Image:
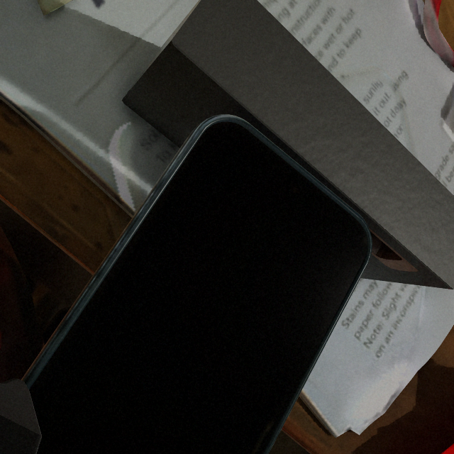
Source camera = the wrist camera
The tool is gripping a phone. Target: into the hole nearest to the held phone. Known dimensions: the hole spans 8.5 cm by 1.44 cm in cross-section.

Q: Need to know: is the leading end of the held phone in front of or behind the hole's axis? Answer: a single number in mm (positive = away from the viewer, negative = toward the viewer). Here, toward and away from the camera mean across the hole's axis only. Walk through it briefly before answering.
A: Leading end at (300, 171), hole at (325, 203)
Gap along the axis ≈ 3.2 mm
Pushed straight in, it lands at (305, 164)
Its miss has a component of 24.2 px toward the viewer
Scale that way ≈ 1.07 px/mm
Offset = 24.2 / 1.07 = 22.6 mm
Answer: -22.6
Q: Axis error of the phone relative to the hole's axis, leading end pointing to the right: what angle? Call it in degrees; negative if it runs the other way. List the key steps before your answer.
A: Leading end at (300, 171)
50 mm back along its center line: (230, 288)
If it were straight, that would be at (231, 289)
The difference has a component of 0.3 px to the left
At about 2.97 px/mm, that's 0.3 / 2.97 = 0.1 mm
Its rear end leans asin(0.1 / 50) = 0° that way
Answer: 0
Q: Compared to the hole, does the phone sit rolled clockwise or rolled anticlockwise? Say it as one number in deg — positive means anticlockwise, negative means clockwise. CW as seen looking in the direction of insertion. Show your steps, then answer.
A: Across its leading end, its midline runs from (231, 114) to (363, 222)
Matched to the hole, that would run from (233, 113) to (360, 222)
So it's rolled about 3° anticlockwise
Answer: 3
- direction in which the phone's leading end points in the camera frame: [0.51, -0.82, 0.24]
